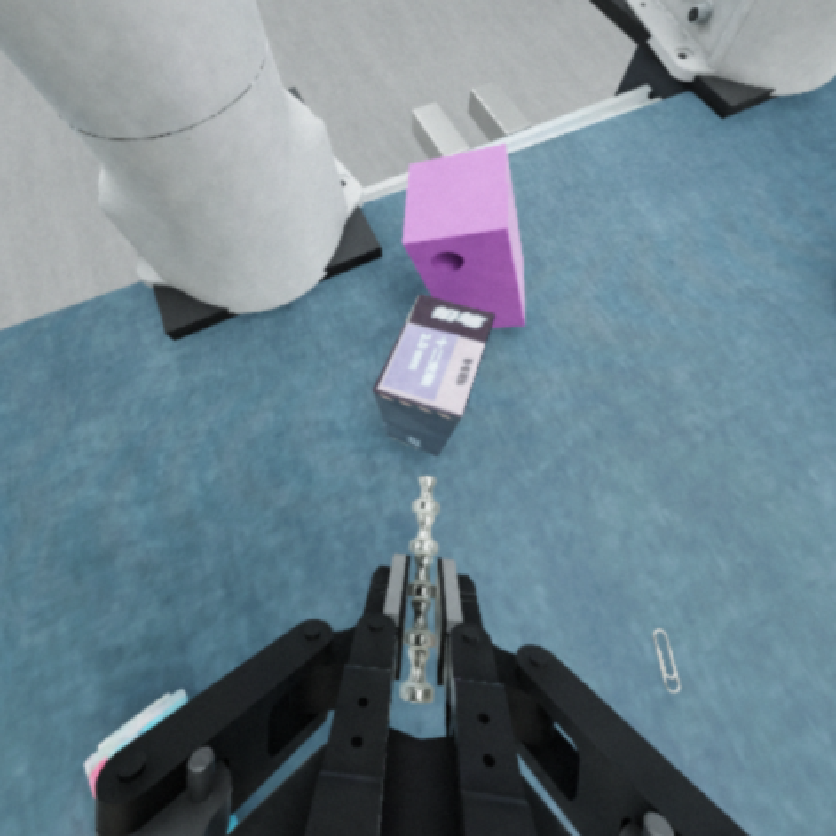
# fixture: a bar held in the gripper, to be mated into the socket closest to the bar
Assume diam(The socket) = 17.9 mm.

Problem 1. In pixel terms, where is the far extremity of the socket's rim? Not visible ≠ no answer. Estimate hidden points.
x=446, y=271

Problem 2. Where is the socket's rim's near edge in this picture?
x=448, y=252

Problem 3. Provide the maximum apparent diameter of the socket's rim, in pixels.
33 px

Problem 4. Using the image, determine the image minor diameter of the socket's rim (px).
19 px

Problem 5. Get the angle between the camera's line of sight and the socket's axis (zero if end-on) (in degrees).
56 degrees

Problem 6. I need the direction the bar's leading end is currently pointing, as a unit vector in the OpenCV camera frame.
[0.09, -0.85, 0.52]

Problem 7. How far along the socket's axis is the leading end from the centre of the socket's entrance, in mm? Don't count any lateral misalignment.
111 mm

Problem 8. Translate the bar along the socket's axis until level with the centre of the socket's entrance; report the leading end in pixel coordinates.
x=438, y=267

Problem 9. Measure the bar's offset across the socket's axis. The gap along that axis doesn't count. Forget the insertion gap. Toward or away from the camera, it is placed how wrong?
Too far away from the camera

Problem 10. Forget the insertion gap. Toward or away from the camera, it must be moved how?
Toward the camera

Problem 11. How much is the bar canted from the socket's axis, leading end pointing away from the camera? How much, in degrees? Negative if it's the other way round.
+9

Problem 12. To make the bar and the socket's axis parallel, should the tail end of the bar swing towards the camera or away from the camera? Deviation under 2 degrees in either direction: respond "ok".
Away
